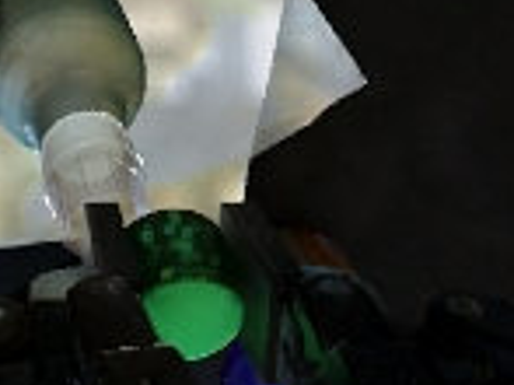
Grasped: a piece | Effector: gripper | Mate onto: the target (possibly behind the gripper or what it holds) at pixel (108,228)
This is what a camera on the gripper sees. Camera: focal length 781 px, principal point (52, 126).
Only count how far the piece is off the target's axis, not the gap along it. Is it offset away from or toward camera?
Away

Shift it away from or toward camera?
Toward

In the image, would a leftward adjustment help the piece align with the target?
Yes
